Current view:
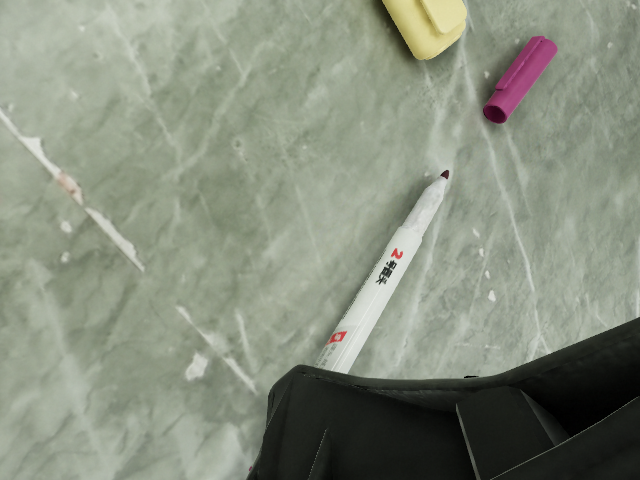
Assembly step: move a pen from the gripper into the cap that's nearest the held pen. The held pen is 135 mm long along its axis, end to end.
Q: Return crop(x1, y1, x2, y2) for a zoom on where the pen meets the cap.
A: crop(380, 70, 570, 260)
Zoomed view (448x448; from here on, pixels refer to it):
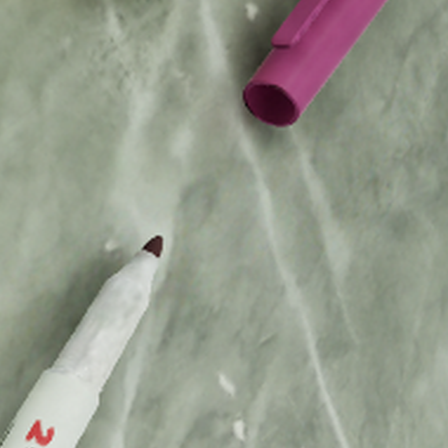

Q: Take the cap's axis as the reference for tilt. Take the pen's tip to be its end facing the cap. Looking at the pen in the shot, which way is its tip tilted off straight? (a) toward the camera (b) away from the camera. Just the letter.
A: b
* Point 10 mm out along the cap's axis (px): (239, 145)
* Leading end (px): (160, 236)

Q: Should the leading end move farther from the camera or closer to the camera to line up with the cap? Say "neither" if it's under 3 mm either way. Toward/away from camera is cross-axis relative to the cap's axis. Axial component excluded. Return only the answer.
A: neither
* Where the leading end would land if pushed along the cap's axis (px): (261, 99)

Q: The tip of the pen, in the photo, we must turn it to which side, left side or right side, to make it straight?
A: right

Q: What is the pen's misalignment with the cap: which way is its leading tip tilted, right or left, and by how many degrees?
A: Left, 5 degrees
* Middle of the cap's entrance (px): (270, 104)
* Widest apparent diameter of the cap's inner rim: 53 px
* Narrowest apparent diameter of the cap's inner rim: 34 px
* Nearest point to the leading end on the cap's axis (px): (168, 242)
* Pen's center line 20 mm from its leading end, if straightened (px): (94, 325)
